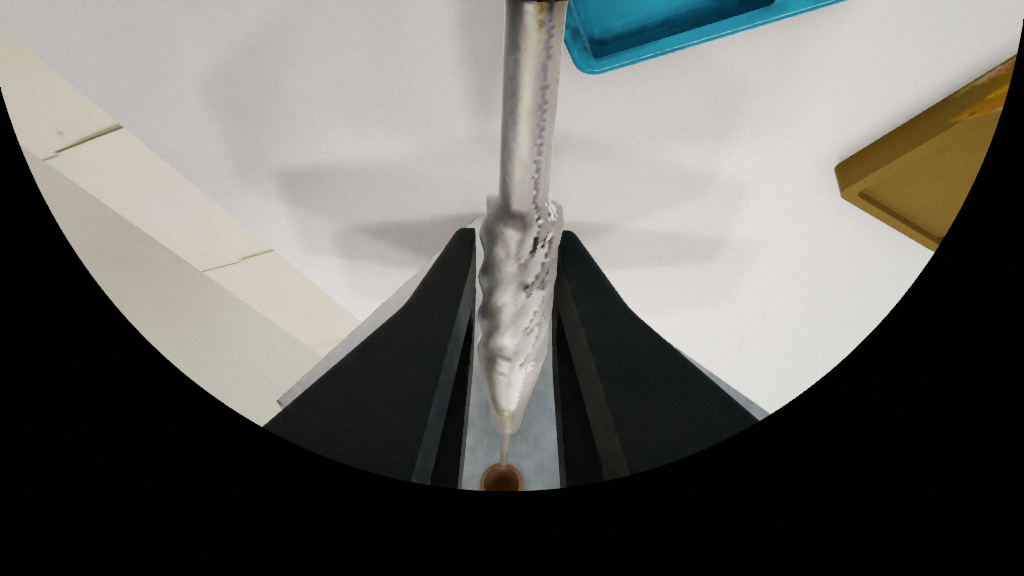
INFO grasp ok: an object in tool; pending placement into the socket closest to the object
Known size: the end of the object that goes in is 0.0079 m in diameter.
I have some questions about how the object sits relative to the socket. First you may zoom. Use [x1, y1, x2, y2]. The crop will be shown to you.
[430, 360, 590, 520]
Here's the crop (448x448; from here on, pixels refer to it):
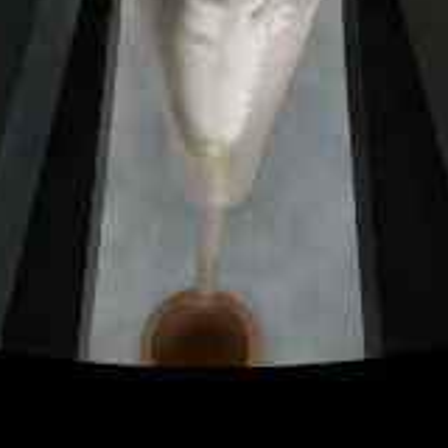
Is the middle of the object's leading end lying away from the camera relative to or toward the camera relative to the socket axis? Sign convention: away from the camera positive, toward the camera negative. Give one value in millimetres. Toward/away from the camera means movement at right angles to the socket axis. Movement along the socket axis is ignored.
4.8
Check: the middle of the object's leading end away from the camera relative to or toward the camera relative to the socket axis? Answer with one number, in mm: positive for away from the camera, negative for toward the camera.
4.8
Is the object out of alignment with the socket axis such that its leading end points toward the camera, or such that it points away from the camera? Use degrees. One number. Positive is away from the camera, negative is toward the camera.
-10.9
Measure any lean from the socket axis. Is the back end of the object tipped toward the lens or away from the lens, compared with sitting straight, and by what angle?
Away from the lens, 10.9°
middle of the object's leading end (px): (206, 285)
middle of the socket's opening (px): (200, 347)
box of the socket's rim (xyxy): [150, 299, 249, 396]
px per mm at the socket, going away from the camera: 11.4
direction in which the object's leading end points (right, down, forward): [-0.04, 0.67, 0.74]
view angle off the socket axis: 16.5°
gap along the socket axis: 2.2 mm
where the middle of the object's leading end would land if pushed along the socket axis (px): (205, 293)
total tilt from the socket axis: 10.9°
